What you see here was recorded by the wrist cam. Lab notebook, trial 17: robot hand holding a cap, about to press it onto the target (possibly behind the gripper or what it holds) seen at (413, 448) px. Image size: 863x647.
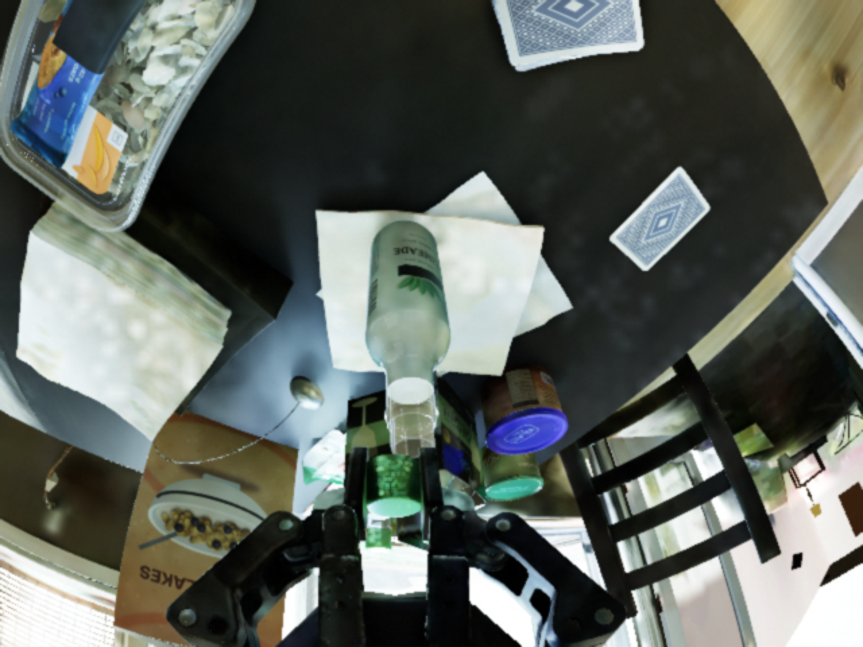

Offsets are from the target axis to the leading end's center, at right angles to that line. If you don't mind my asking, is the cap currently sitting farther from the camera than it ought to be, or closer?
farther
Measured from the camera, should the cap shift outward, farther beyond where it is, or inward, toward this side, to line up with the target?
Inward
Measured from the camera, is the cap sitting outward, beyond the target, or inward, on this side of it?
Outward
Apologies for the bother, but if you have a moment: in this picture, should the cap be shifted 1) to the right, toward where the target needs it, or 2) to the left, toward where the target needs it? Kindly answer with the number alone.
1
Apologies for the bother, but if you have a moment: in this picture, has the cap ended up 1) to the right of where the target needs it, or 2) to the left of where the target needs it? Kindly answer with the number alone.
2
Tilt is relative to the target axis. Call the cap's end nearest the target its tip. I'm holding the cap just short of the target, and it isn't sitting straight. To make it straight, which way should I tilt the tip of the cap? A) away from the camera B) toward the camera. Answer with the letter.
B
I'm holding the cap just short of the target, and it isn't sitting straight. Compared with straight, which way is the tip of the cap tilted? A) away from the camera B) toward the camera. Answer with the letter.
A
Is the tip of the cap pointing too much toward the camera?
No
